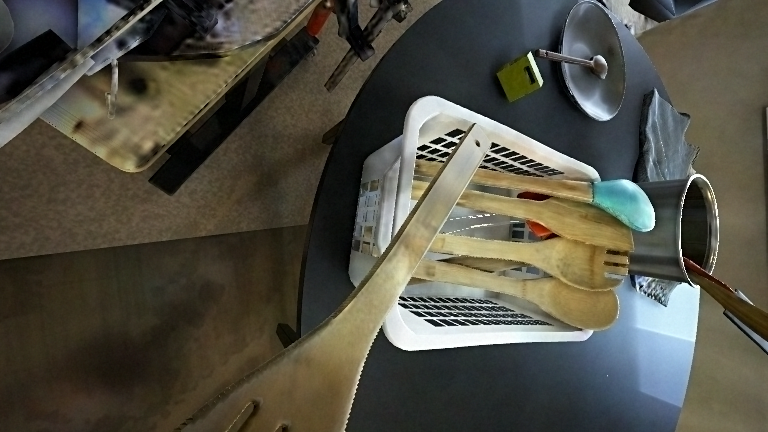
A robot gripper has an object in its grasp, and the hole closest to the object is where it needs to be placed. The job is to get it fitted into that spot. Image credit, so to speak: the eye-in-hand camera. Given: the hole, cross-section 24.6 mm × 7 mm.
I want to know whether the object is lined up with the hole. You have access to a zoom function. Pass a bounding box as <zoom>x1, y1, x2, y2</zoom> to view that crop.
<zoom>430, 10, 590, 170</zoom>
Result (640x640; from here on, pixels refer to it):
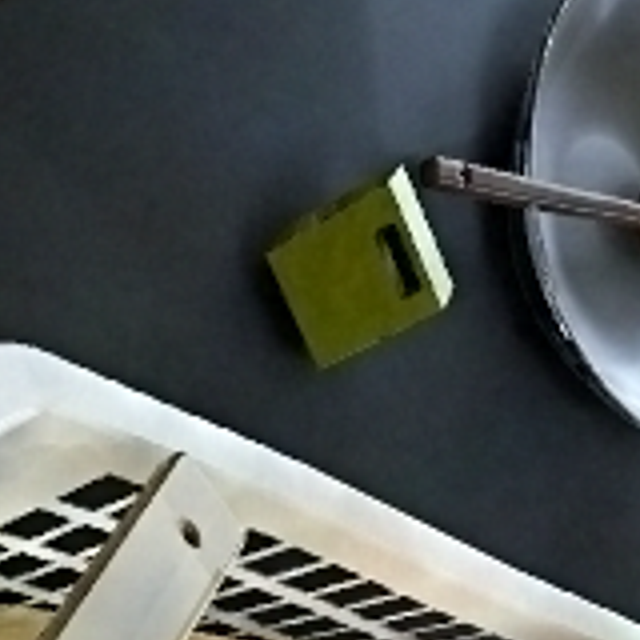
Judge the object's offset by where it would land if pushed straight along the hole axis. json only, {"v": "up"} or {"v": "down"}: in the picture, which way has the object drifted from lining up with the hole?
{"v": "up"}
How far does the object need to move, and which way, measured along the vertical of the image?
2.2 mm toward the bottom
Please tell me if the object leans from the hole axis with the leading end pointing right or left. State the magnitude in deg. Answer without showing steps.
3 degrees right
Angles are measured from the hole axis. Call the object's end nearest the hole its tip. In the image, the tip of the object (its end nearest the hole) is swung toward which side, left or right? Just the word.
right
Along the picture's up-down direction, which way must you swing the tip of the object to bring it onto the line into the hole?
Downward
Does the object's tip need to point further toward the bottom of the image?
Yes
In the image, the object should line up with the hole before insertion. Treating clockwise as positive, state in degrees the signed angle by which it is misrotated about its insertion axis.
-8°
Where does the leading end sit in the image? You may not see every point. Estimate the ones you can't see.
[206, 498]
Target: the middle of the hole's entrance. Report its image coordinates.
[397, 261]
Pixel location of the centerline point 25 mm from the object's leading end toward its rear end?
[167, 554]
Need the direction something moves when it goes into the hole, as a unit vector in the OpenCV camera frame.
[0.46, -0.55, 0.70]
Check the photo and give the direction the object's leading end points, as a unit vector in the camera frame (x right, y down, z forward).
[0.50, -0.59, 0.63]
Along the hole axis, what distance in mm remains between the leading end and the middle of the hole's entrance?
Hard to tell when looking along the axis: about 212 to 261 mm. A side view would settle it.
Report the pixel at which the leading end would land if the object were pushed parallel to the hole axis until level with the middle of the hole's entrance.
[365, 250]
